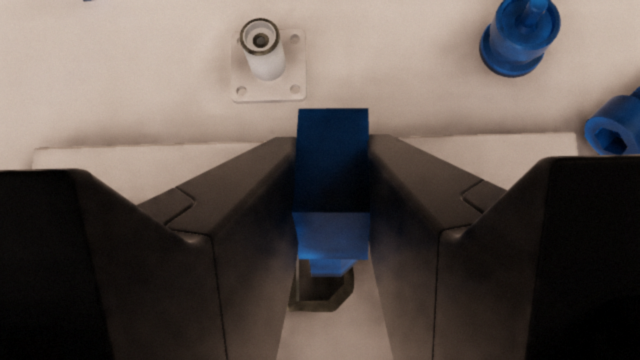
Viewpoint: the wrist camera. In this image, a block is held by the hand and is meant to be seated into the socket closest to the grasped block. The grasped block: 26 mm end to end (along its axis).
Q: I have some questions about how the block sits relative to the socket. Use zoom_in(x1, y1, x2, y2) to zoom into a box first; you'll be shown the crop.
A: zoom_in(210, 140, 430, 360)
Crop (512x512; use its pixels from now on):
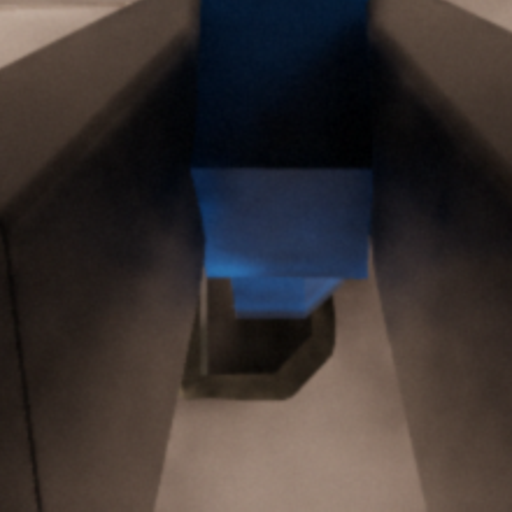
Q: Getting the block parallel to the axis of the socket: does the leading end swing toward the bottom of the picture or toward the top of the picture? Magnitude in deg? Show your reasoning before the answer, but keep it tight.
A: Leading end at [292, 223]
20 mm back along its center line: [285, 85]
If it were straight, that would be at [287, 187]
The difference has a component of 105.5 px toward the top of the picture
At about 13.79 px/mm, that's 105.5 / 13.79 = 7.7 mm
Its tail end leans asin(7.7 / 20) = 23° that way, so its leading end points toward the bottom of the picture
Answer: up, 23 deg
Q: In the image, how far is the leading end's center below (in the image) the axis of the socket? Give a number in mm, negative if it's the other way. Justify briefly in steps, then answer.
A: Leading end at [292, 223], socket at [254, 267]
Gap along the axis ≈ 6.6 mm
Pushed straight in, it lands at [293, 232]
Its miss has a component of 34.6 px toward the top of the picture
Scale that way ≈ 11.36 px/mm
Offset = 34.6 / 11.36 = 3.0 mm
Answer: -3.0
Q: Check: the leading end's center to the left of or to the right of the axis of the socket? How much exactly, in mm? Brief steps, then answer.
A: Leading end at [292, 223], socket at [254, 267]
Gap along the axis ≈ 6.6 mm
Pushed straight in, it lands at [293, 232]
Its miss has a component of 39.6 px to the right
Scale that way ≈ 11.36 px/mm
Offset = 39.6 / 11.36 = 3.5 mm
Answer: right, 3.5 mm
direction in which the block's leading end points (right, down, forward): [0.05, 0.57, 0.82]
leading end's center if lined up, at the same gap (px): [251, 259]
